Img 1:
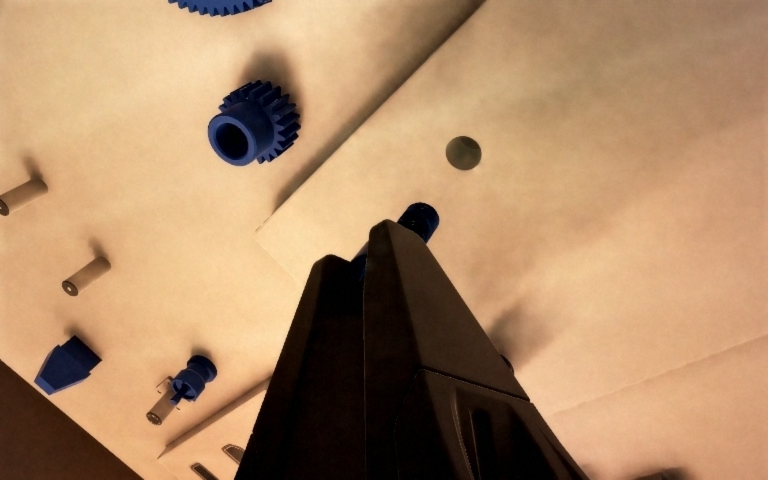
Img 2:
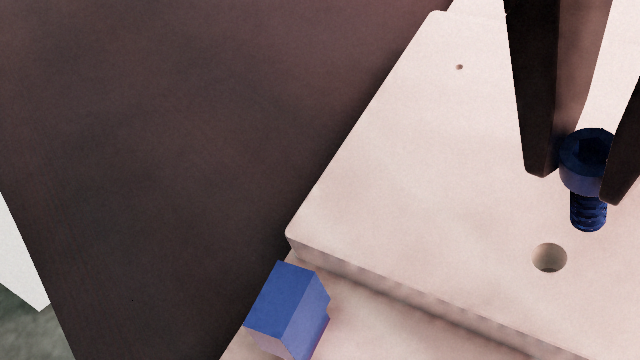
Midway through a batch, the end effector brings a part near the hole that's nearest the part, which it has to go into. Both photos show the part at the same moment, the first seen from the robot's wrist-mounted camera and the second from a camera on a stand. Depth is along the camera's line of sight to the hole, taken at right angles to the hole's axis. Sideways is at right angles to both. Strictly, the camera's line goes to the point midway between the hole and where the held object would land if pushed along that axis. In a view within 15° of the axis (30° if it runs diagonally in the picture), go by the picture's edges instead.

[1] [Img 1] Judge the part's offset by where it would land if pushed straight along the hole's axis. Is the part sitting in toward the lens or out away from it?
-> out
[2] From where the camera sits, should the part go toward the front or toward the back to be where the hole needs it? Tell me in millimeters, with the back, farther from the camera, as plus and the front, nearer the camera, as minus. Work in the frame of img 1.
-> -9 mm
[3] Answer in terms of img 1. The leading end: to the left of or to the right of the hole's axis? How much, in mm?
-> 1 mm left
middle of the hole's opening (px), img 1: [463, 153]
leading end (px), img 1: [422, 217]
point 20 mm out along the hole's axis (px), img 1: [443, 188]
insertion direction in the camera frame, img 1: [0.34, -0.51, 0.79]
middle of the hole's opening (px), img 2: [548, 257]
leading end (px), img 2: [587, 218]
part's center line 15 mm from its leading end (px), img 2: [590, 185]
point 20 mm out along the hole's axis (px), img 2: [548, 216]
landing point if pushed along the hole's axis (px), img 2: [584, 261]
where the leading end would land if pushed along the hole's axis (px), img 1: [445, 179]
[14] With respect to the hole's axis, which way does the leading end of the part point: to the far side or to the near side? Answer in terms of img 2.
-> far side
